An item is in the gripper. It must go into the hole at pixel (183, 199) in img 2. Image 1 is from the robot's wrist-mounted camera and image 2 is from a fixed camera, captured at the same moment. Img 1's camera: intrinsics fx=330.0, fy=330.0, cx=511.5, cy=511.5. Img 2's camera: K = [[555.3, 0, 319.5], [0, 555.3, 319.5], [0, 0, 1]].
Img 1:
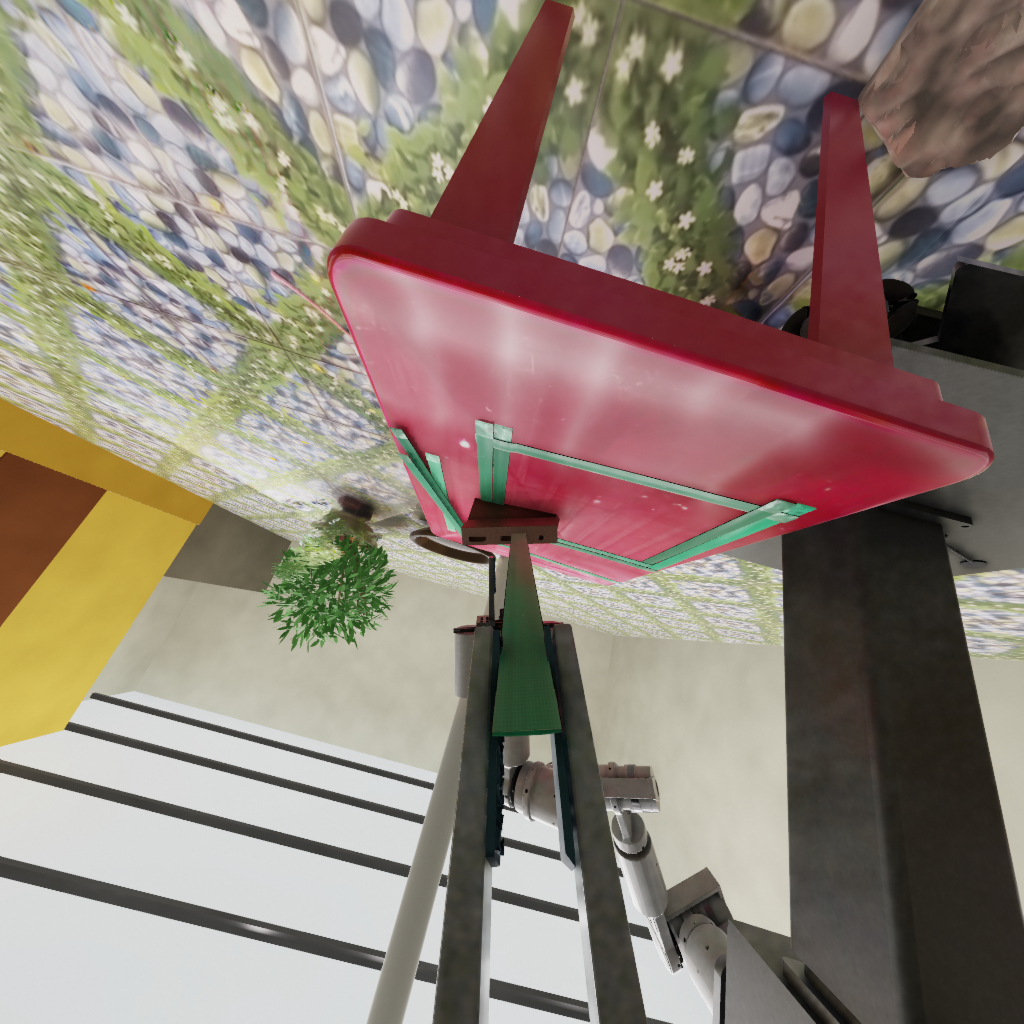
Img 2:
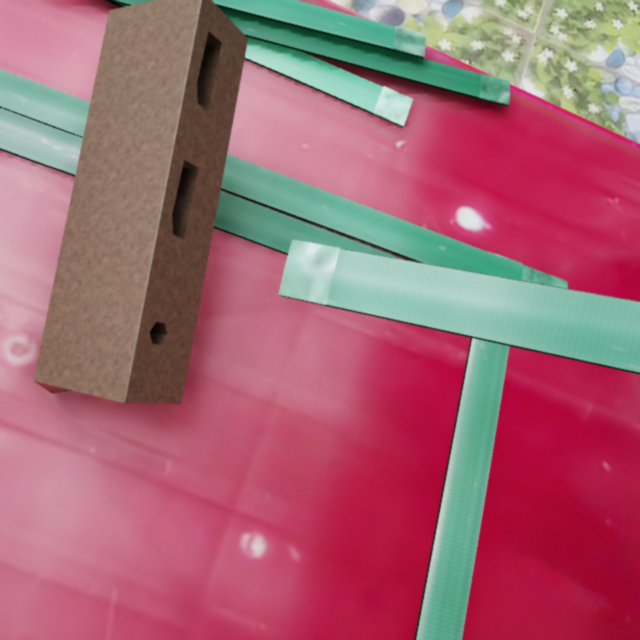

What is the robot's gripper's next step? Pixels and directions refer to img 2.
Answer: Swing the item's back end 7° up in the image and 7° toward the camera, pivoting on its leading end. Move the item 16.9 mm up in the image and 9.7 mm toward the camera. Then guide it straight in.
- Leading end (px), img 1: (518, 534)
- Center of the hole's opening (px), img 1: (509, 538)
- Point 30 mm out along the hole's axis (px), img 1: (506, 547)
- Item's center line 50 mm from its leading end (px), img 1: (519, 542)
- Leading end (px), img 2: (285, 267)
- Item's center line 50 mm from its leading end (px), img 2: (472, 304)
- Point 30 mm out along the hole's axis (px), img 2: (276, 200)
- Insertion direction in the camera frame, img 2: [-0.88, -0.11, 0.46]
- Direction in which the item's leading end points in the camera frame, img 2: [-0.92, -0.21, 0.33]
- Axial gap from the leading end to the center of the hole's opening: 27.3 mm
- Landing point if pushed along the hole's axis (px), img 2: (206, 261)
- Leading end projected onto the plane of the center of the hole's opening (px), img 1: (520, 526)

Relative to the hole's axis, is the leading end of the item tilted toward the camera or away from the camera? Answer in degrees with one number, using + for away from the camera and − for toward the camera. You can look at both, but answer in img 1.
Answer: 9

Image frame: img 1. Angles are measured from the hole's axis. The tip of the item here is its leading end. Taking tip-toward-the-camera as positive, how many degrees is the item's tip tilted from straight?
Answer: -9 degrees
